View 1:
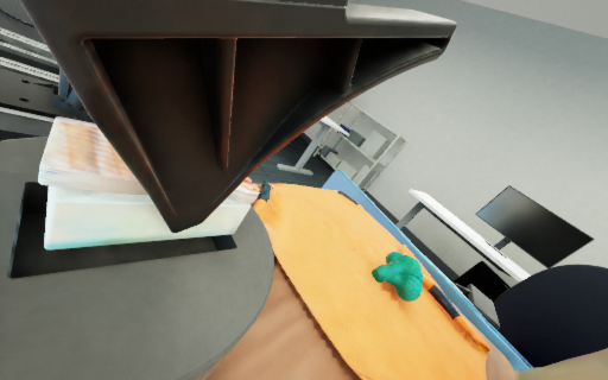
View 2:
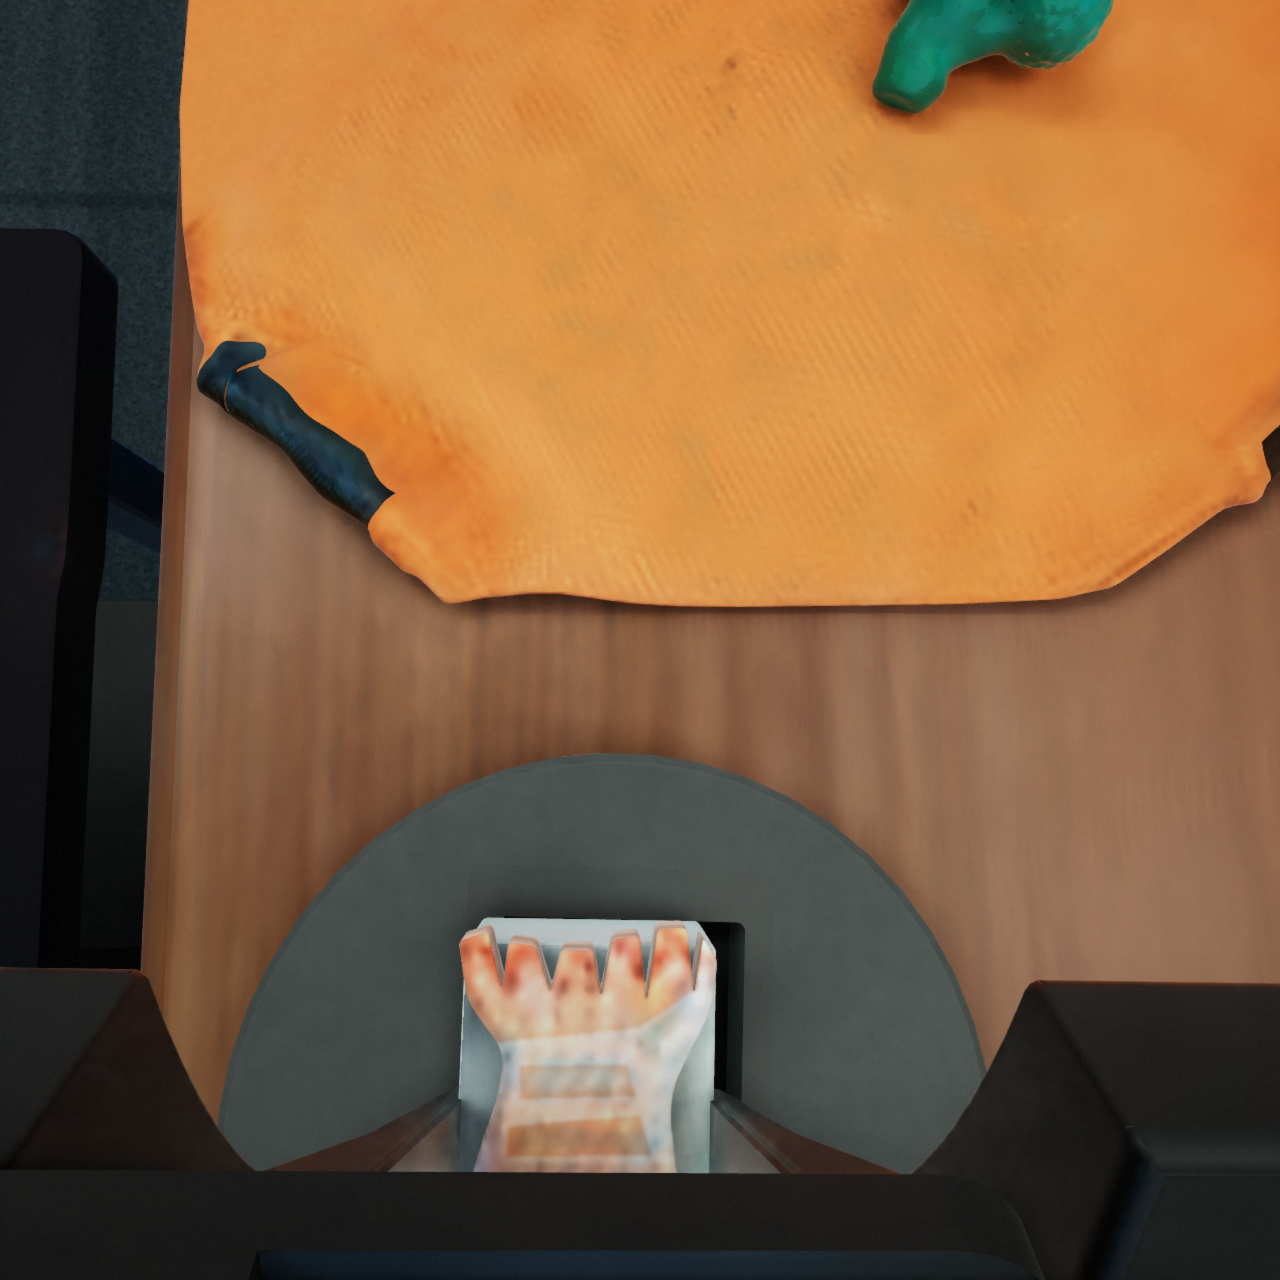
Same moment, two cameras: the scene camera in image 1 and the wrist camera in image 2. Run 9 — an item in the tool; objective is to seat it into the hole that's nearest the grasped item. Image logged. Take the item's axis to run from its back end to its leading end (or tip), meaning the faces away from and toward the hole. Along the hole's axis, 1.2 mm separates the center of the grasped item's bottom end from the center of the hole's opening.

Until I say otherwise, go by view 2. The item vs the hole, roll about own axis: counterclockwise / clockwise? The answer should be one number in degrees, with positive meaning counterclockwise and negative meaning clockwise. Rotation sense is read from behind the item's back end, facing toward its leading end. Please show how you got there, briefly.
Across its leading end, its midline runs from (472, 1128) to (696, 1130)
Matched to the hole, that would run from (472, 1127) to (696, 1131)
So it's rolled about 1° counterclockwise
So: 1
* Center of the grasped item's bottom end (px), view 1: (156, 211)
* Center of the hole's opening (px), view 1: (149, 220)
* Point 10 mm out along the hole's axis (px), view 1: (156, 204)
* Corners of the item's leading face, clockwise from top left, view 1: (48, 178), (211, 191), (234, 235), (43, 252)
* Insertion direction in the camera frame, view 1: [-0.55, 0.75, 0.37]
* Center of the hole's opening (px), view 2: (613, 1146)
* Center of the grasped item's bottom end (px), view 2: (585, 1129)
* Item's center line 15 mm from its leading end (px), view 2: (584, 1168)
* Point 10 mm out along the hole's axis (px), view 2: (615, 1172)
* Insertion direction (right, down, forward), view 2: [-0.06, 0.12, 0.99]
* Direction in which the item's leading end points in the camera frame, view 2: [-0.05, 0.11, 0.99]
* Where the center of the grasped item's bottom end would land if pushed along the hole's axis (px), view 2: (585, 1126)
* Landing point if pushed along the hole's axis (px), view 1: (155, 213)
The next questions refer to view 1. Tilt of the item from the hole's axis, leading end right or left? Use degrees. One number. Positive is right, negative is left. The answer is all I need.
0
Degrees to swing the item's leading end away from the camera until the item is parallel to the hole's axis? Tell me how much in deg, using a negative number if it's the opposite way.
0
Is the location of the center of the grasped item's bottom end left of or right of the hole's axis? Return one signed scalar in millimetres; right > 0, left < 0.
1.0
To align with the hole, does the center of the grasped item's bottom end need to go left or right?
Left
